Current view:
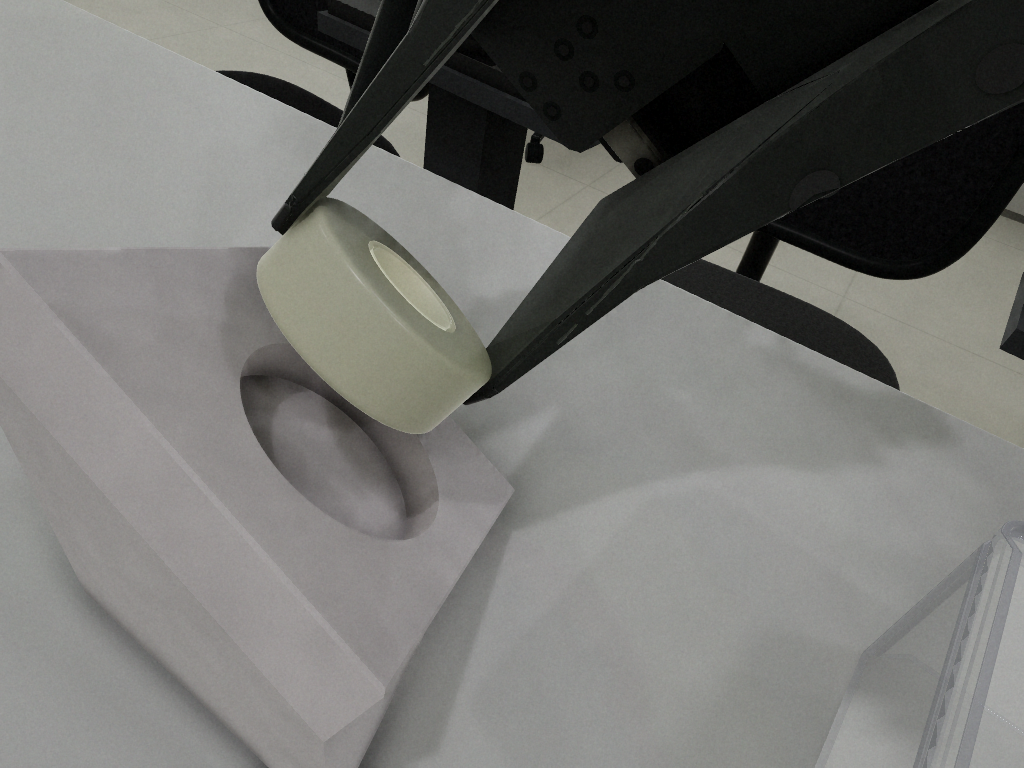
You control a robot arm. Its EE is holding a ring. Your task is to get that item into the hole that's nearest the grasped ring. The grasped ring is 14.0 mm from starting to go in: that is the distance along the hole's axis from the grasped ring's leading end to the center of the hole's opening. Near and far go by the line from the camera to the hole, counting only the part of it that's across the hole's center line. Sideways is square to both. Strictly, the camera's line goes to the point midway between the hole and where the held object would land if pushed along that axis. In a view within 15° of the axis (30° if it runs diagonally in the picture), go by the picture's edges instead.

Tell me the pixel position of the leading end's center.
(350, 345)
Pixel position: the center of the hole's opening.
(349, 436)
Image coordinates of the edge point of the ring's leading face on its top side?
(265, 257)
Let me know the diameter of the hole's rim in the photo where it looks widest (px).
248 px
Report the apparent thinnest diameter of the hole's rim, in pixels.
128 px
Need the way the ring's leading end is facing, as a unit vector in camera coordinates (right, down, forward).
[-0.74, 0.64, 0.20]
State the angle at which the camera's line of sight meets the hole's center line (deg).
60 degrees
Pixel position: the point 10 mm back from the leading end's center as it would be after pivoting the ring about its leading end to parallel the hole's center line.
(383, 312)
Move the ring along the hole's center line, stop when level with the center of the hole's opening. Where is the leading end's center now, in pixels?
(307, 389)
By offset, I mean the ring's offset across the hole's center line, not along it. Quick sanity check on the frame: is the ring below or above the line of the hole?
Above
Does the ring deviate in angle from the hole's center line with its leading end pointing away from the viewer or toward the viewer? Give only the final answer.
Toward
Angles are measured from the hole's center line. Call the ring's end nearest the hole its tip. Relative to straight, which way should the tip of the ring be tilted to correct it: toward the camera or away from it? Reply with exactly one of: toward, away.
away
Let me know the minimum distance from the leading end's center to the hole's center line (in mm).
13.1 mm
